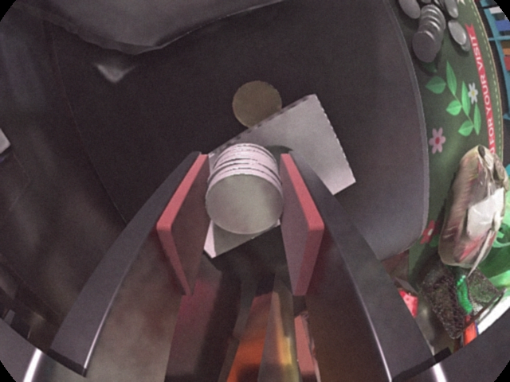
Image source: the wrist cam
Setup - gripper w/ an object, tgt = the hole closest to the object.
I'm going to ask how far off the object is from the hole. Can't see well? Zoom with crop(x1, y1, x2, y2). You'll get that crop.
crop(150, 30, 370, 250)
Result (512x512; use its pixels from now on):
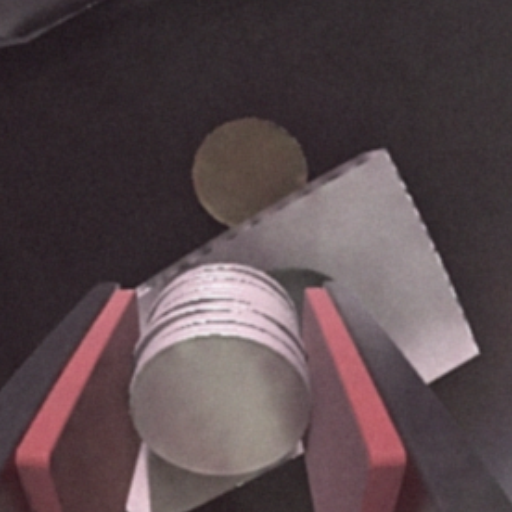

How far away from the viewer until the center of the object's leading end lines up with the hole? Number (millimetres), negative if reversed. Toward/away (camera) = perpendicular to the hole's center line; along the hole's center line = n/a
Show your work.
Leading end at [222, 331], hole at [292, 340]
Gap along the axis ≈ 7.2 mm
Pushed straight in, it lands at [223, 320]
Its miss has a component of 30.3 px toward the viewer
Scale that way ≈ 5.17 px/mm
Offset = 30.3 / 5.17 = 5.9 mm
So: 5.9

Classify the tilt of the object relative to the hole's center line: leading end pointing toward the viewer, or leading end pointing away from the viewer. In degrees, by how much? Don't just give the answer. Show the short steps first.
Leading end at [222, 331]
20 mm back along its center line: [218, 406]
If it were straight, that would be at [219, 377]
The difference has a component of 29.6 px away from the viewer
At about 6.87 px/mm, that's 29.6 / 6.87 = 4.3 mm
Its tail end leans asin(4.3 / 20) = 12° that way, so its leading end points toward the viewer
So: 12 degrees toward
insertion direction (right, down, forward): [-0.02, -0.38, 0.92]
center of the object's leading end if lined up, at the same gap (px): [296, 353]
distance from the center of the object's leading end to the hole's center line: 13.3 mm
